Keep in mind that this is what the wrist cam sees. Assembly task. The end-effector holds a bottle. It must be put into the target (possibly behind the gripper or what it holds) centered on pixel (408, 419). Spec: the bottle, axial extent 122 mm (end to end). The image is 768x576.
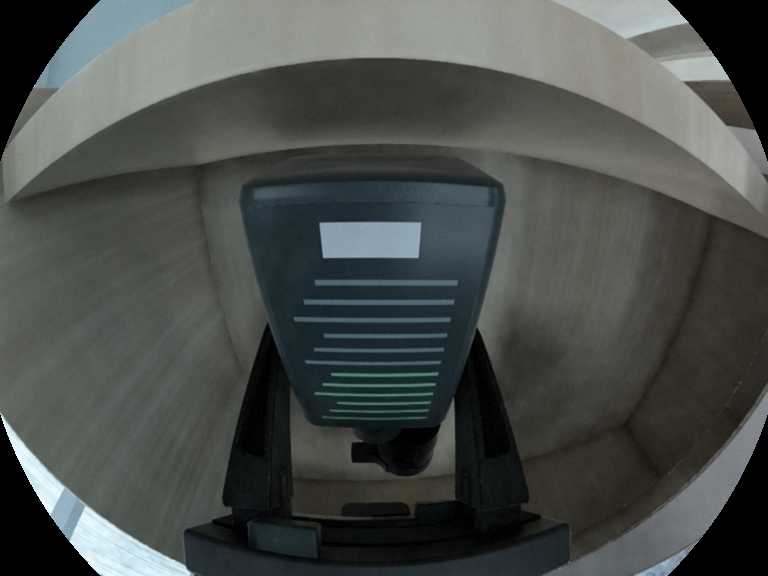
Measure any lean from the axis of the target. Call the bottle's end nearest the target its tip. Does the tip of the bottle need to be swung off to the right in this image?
Yes.

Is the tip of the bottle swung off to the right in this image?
No.

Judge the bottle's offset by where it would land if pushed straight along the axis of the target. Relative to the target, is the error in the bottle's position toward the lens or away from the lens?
Toward the lens

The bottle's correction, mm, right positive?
17 mm

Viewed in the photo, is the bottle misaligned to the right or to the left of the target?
Left

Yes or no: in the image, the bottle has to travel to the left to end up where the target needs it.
No

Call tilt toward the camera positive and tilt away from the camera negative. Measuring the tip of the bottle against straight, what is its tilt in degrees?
-10°

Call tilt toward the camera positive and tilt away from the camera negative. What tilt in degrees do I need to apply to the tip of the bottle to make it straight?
+10°

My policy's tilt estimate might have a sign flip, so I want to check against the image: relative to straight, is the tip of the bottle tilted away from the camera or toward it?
The tip is tilted away from the camera.
